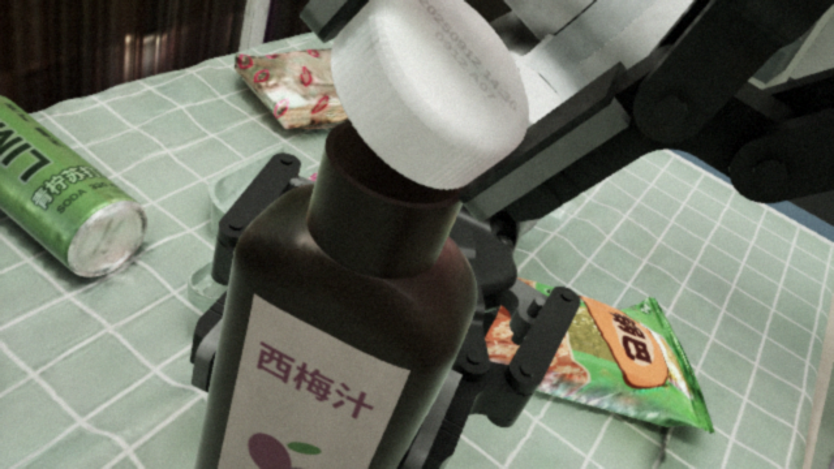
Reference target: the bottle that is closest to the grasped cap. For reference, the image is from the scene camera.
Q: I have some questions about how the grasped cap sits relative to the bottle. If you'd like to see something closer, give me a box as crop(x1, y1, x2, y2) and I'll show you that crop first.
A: crop(210, 0, 580, 370)
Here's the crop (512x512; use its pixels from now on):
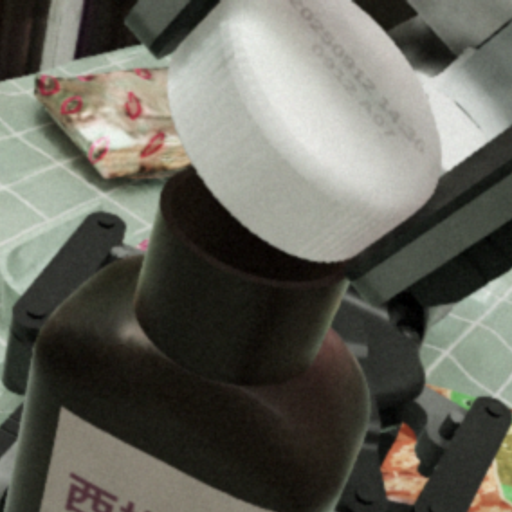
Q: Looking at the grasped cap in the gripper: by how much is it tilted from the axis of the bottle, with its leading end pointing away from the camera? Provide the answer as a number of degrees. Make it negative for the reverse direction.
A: 11
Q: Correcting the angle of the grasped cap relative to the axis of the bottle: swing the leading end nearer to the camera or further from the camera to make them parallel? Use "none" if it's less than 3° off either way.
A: Nearer
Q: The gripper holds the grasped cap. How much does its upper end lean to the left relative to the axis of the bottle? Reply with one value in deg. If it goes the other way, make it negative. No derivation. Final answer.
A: -25
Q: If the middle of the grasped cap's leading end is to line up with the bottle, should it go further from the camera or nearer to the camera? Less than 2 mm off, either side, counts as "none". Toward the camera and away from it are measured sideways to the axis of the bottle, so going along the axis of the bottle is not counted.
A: Further
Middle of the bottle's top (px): [262, 221]
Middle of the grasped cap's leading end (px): [279, 143]
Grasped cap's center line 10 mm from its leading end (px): [322, 106]
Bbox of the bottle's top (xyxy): [161, 162, 360, 289]
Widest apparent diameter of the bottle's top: 208 px
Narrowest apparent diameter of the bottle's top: 111 px
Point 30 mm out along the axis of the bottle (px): [318, 56]
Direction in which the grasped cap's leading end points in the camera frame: [-0.64, 0.43, 0.64]
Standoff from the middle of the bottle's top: 16 mm
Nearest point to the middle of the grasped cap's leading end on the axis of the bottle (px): [290, 139]
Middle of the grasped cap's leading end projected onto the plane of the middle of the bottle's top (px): [251, 226]
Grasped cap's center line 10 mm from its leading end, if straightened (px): [298, 85]
